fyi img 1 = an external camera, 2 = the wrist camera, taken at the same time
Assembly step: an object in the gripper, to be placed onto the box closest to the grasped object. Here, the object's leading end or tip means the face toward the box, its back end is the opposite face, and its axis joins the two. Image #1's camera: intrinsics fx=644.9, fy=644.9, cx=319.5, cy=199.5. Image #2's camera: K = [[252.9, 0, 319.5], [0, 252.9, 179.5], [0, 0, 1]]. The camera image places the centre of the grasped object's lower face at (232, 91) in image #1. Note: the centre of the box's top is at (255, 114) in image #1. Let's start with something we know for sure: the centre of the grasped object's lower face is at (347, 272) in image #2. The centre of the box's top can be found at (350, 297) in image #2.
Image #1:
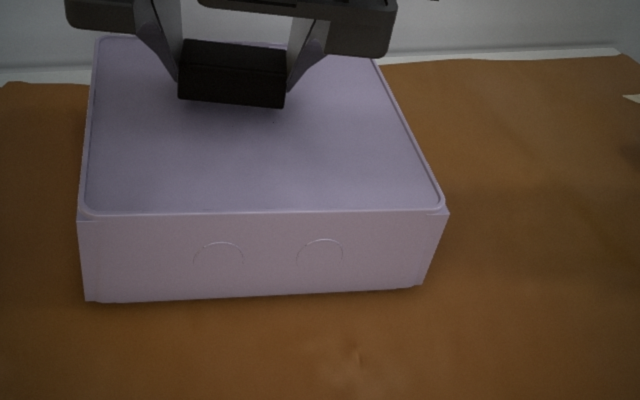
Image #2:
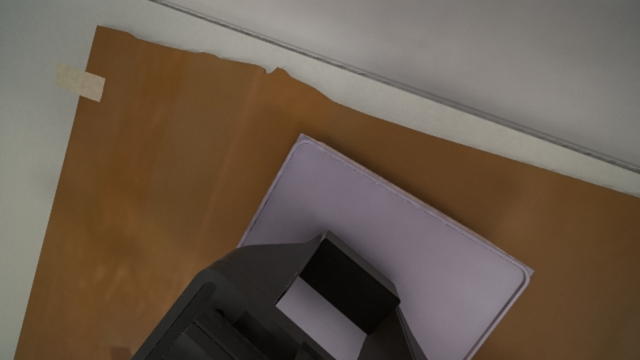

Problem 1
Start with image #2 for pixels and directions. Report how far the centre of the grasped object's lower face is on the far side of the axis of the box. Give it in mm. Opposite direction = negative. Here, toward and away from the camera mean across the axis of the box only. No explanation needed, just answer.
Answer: -17
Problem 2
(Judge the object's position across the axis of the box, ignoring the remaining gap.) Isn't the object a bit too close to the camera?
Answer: Yes
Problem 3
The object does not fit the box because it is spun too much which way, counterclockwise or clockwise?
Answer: clockwise
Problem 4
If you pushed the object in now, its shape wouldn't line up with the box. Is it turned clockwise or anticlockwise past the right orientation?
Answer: It's turned clockwise past it.
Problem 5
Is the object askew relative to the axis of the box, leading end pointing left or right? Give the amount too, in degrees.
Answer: 0°
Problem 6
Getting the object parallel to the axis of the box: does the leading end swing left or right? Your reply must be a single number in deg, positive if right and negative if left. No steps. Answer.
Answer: 0
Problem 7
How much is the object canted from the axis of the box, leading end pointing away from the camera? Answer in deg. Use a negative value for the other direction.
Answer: +1
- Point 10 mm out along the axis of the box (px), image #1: (257, 96)
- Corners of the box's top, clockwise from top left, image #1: (99, 37), (366, 50), (444, 207), (82, 214)
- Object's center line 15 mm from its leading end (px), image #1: (234, 64)
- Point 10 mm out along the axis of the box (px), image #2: (349, 306)
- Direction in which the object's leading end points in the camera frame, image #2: [0.12, -0.06, 0.99]
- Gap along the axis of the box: 3 mm
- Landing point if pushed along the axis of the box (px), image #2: (347, 269)
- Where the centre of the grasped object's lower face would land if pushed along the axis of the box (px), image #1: (231, 97)
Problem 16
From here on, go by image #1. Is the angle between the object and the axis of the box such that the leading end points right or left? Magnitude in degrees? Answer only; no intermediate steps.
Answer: 0°
